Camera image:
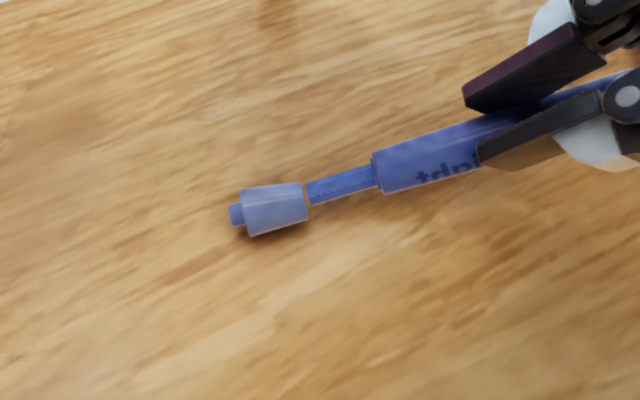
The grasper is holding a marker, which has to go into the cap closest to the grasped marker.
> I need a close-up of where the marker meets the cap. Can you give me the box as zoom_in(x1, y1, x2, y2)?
zoom_in(260, 150, 390, 280)
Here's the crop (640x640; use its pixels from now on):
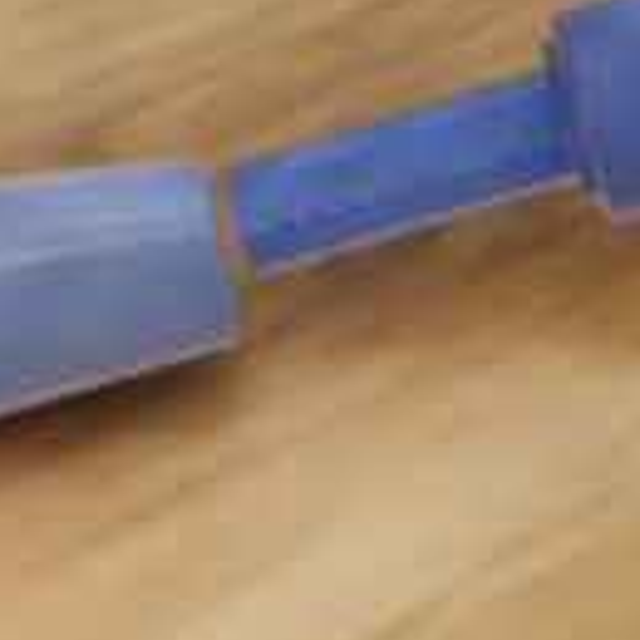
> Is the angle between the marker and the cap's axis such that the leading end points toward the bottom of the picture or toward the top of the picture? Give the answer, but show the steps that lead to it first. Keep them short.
Leading end at (242, 220)
20 mm back along its center line: (495, 142)
If it were straight, that would be at (497, 167)
The difference has a component of 24.2 px toward the top of the picture
At about 13.21 px/mm, that's 24.2 / 13.21 = 1.8 mm
Its rear end leans asin(1.8 / 20) = 5° that way, so its leading end points toward the bottom of the picture
So: down
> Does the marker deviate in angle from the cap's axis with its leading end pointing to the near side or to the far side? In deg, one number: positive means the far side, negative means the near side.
+10
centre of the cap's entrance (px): (217, 249)
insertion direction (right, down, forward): [-0.98, 0.20, -0.07]
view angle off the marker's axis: 82°
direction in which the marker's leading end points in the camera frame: [-0.95, 0.29, 0.11]
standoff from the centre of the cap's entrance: 2.1 mm
